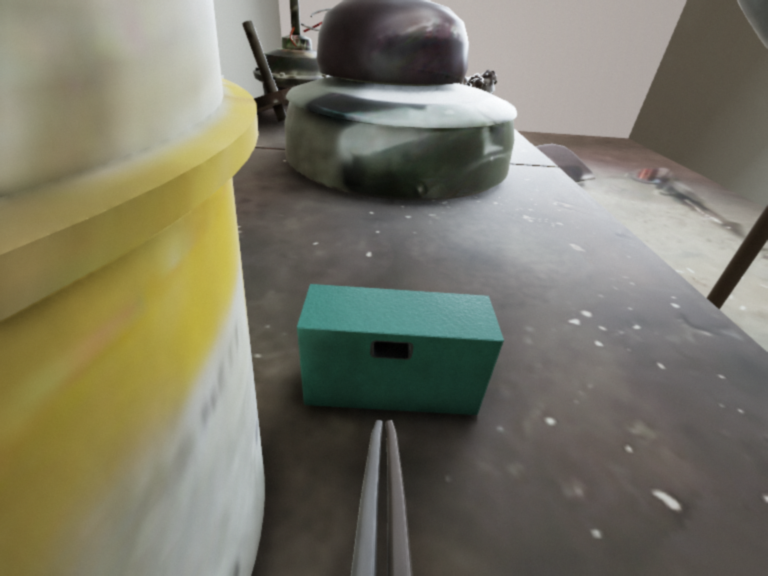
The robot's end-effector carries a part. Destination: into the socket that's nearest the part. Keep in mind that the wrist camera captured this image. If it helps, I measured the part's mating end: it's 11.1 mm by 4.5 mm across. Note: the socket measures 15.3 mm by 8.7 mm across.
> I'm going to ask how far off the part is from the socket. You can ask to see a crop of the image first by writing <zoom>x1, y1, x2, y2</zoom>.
<zoom>230, 220, 550, 540</zoom>
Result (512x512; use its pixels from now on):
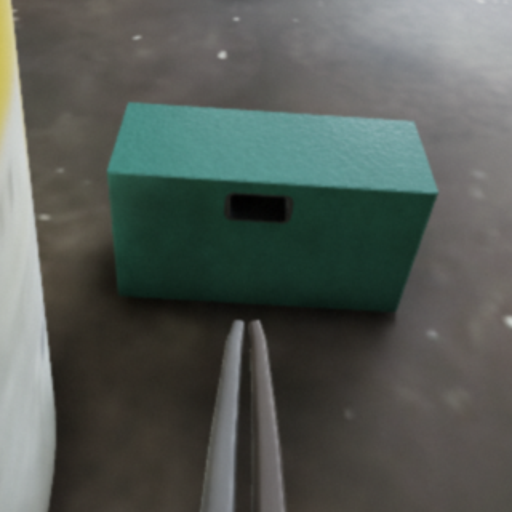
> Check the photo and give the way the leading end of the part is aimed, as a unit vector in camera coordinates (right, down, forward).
[0.01, -0.60, 0.80]
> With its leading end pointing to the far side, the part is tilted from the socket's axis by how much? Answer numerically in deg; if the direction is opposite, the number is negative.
-1
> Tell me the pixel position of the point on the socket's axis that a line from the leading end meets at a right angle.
(258, 326)
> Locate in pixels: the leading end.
(246, 322)
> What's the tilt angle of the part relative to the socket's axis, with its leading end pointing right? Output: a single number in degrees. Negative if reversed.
-1
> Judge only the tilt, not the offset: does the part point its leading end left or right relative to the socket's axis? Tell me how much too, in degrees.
1° left
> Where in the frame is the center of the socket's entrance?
(258, 208)
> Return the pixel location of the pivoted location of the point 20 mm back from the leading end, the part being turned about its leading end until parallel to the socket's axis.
(244, 420)
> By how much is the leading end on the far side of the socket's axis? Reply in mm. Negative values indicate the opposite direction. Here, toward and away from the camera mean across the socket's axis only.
-1
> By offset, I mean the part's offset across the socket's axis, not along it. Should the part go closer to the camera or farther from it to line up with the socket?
Farther
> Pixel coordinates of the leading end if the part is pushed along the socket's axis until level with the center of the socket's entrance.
(249, 204)
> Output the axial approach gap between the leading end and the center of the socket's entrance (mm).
34
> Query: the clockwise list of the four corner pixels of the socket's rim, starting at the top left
(229, 194), (290, 197), (286, 222), (227, 218)
